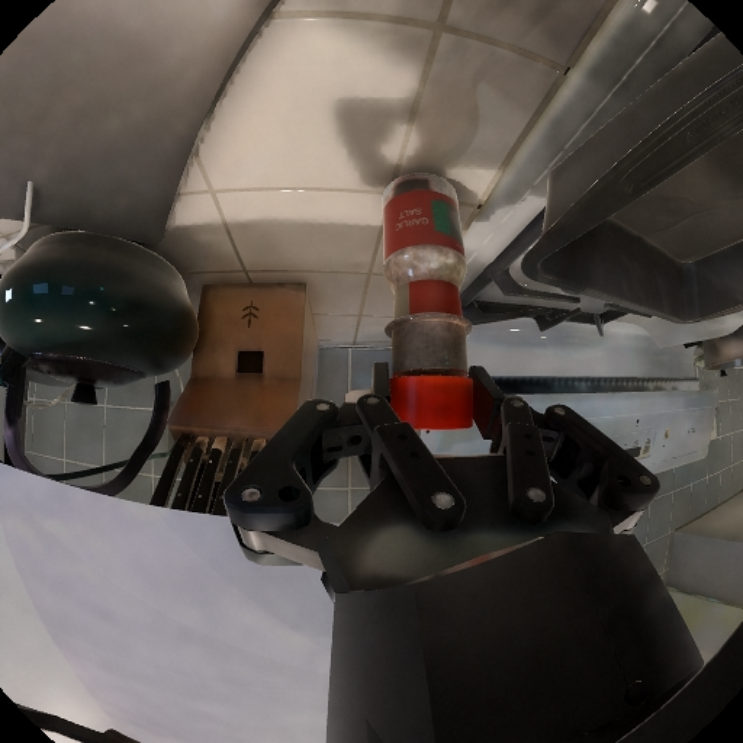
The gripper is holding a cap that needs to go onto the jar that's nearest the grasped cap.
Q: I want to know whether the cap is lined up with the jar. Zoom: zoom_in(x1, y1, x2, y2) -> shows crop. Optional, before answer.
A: zoom_in(350, 320, 500, 470)
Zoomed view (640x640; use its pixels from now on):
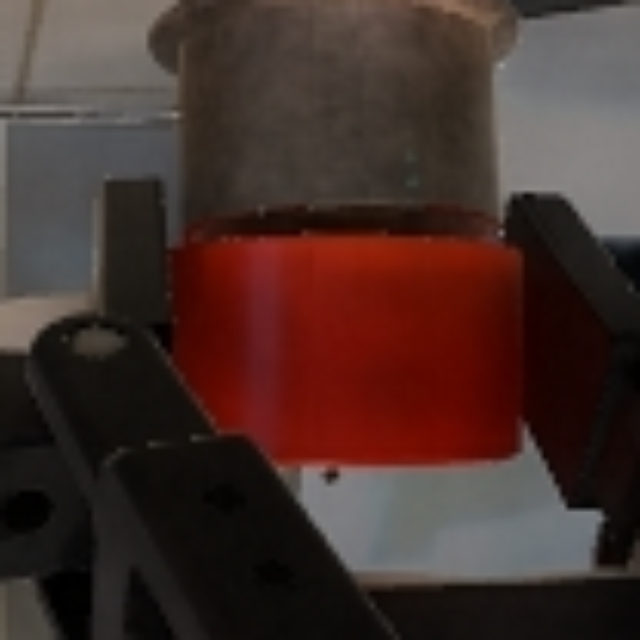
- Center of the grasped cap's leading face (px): (339, 253)
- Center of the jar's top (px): (342, 234)
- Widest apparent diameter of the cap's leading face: 364 px
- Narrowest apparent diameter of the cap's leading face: 35 px
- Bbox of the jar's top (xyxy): [180, 202, 503, 260]
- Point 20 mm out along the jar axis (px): (347, 409)
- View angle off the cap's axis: 85°
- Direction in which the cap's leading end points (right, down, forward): [0.02, -0.99, 0.12]
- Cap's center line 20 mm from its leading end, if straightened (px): (343, 426)
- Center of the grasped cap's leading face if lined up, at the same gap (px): (343, 250)
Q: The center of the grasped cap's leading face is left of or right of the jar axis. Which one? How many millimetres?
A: Left, 0.4 mm
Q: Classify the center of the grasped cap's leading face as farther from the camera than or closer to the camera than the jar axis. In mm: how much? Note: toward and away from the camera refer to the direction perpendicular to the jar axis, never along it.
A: Hard to tell from this view: probably between 7.0 mm closer and 10.0 mm farther. A closer look or another angle would help.
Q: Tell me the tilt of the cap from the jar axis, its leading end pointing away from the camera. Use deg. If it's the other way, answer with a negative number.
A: -4
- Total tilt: 4°
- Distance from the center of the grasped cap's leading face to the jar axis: 1.9 mm
